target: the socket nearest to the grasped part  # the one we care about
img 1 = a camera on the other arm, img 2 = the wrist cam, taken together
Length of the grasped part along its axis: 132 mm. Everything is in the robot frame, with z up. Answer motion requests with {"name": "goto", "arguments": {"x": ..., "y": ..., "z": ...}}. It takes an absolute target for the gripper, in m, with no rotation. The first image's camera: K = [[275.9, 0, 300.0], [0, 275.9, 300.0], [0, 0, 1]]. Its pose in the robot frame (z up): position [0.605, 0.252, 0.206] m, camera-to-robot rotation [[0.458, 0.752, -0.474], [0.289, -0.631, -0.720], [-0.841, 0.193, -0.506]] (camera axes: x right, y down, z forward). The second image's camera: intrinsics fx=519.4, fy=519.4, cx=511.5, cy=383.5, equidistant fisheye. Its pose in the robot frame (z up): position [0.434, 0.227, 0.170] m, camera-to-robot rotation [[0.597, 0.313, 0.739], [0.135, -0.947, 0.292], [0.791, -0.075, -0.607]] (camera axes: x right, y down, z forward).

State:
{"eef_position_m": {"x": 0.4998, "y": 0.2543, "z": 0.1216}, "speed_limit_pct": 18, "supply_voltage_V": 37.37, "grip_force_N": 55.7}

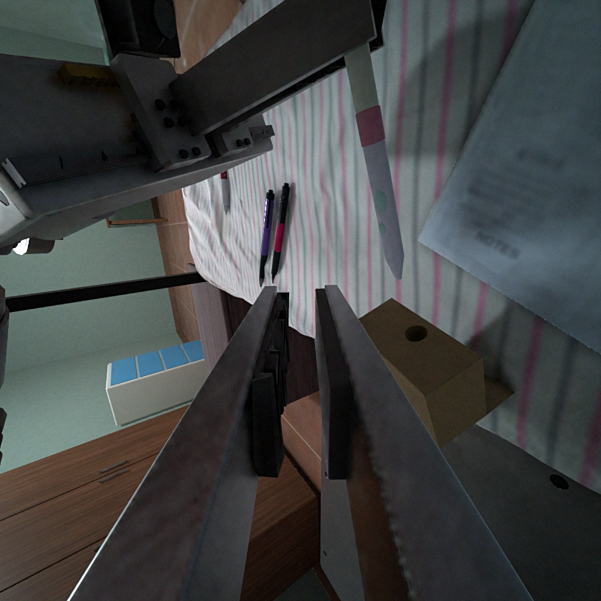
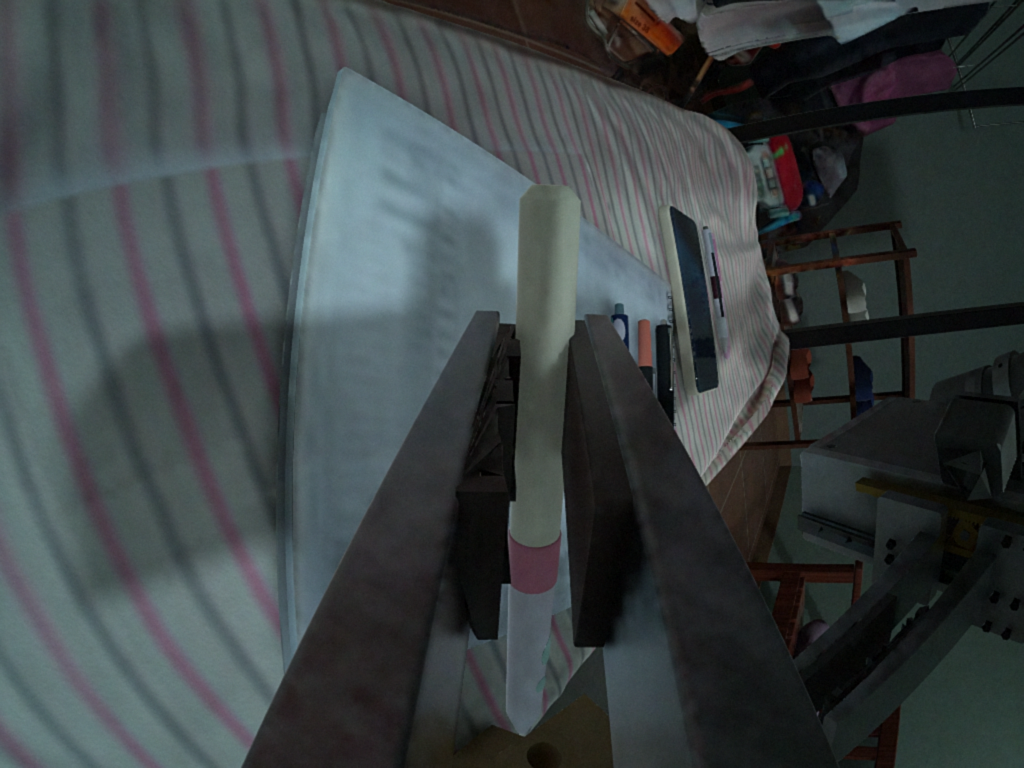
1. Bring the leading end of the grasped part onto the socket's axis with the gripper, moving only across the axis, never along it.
{"name": "goto", "arguments": {"x": 0.5104, "y": 0.2567, "z": 0.1289}}

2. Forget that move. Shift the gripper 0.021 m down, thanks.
{"name": "goto", "arguments": {"x": 0.4998, "y": 0.2543, "z": 0.1006}}
